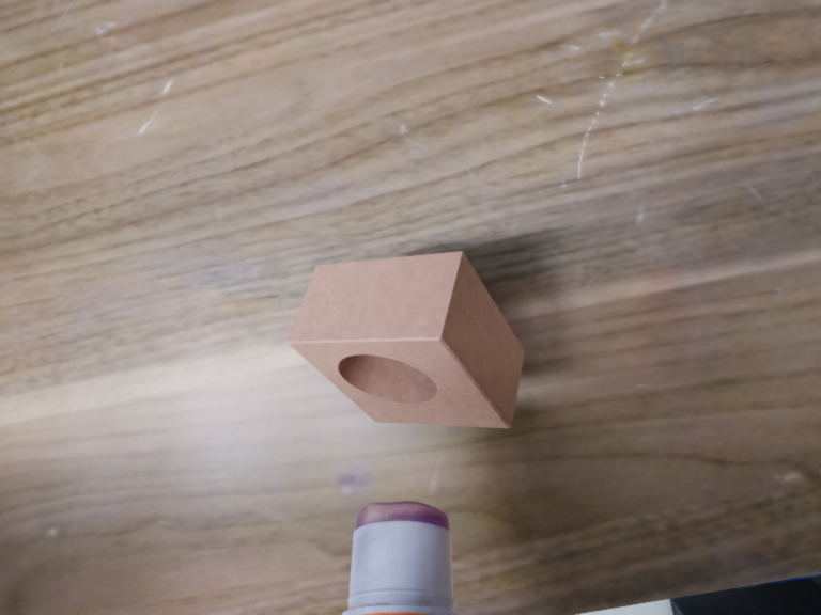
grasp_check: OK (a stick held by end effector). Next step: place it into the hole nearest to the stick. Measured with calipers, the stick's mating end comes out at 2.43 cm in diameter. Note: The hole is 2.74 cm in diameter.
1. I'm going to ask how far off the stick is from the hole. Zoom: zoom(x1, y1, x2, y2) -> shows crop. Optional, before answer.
zoom(220, 175, 660, 615)
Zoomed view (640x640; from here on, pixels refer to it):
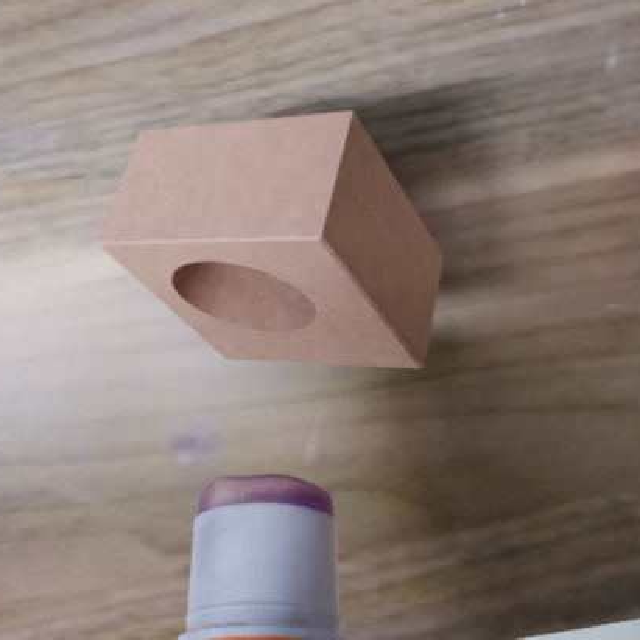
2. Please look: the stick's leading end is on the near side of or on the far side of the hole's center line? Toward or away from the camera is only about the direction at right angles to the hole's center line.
far side
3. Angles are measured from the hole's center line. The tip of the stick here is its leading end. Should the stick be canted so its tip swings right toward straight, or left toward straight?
Right
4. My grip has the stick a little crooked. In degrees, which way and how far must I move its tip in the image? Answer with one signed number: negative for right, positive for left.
-13°
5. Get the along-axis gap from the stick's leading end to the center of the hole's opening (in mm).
31 mm
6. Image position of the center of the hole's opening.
(243,298)
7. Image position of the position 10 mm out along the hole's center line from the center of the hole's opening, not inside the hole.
(228,348)
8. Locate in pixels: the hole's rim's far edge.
(238,325)
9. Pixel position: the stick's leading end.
(265,489)
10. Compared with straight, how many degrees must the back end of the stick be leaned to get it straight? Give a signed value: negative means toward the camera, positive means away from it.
+5°
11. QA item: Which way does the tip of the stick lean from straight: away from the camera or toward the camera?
The tip leans 5° away from the camera.
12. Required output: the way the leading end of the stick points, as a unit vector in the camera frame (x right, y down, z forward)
[0.01, -0.82, 0.57]
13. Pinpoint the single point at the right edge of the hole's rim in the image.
(315,318)
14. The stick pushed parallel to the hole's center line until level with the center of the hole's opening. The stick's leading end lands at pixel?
(305,329)
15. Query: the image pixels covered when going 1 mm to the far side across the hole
2.2
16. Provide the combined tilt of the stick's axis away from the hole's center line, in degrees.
14 degrees
